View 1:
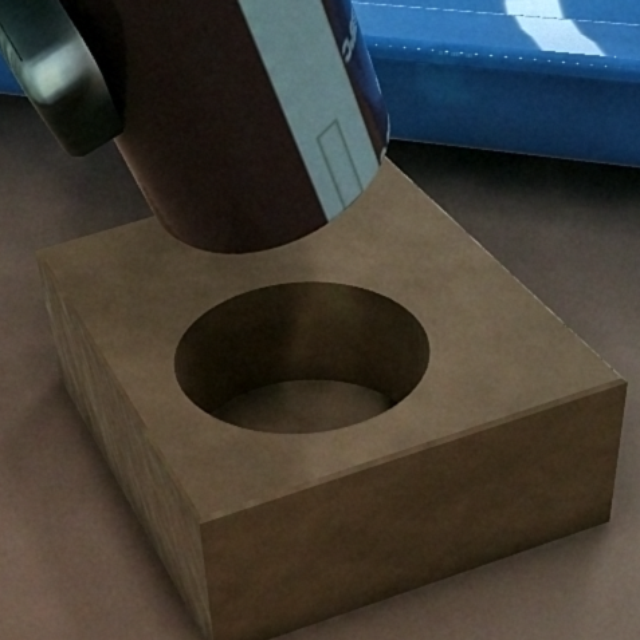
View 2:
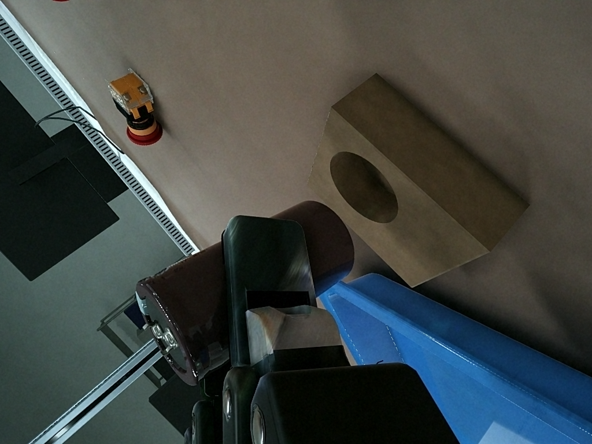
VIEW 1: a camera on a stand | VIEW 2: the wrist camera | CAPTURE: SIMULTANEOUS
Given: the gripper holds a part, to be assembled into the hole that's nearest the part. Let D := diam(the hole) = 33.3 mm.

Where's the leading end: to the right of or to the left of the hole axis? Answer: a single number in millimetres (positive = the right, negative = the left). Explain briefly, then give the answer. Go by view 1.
Leading end at [268, 162], hole at [300, 353]
Gap along the axis ≈ 26.4 mm
Pushed straight in, it lands at [280, 338]
Its miss has a component of 19.4 px to the left
Scale that way ≈ 7.63 px/mm
Offset = 19.4 / 7.63 = 2.5 mm
=> -2.5

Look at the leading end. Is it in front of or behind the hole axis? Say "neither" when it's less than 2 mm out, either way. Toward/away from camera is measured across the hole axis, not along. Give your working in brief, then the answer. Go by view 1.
View 1: leading end at [268, 162], hole at [300, 353]
View 2: leading end at [322, 239], hole at [361, 188]
Let g be the gap along the axis, d the offset away from view 1's camera, and s the offset to the right in view 1
s ≈ -2.5 mm
In view 1 it looks 23.3 mm out along the axis: 0.81 g + 0.59 d = 23.3
In view 2 it looks 4.0 mm across the axis (down is positive): 0.97 d - 0.24 s = 4.0
Solving: g = 26.2 mm, d = 3.5 mm
=> behind

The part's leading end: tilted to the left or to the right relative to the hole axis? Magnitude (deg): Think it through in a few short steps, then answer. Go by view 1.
Leading end at [268, 162]
20 mm back along its center line: [214, 36]
If it were straight, that would be at [258, 3]
The difference has a component of 45.8 px to the left
At about 9.01 px/mm, that's 45.8 / 9.01 = 5.1 mm
Its rear end leans asin(5.1 / 20) = 15° that way, so its leading end points to the right
=> right, 15°

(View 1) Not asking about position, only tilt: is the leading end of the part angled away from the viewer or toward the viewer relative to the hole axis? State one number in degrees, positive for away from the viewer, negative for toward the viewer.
14
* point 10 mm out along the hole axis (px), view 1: [296, 289]
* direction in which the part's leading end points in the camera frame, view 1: [0.38, 0.52, 0.76]
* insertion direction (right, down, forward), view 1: [0.13, 0.74, 0.67]
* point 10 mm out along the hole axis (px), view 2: [344, 204]
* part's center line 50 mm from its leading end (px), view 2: [197, 314]
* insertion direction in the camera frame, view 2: [0.72, -0.62, 0.32]
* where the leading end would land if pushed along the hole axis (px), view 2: [370, 195]

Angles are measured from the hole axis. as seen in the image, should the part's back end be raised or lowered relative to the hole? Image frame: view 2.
it should be lowered.

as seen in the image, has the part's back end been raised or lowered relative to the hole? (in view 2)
it's been raised.
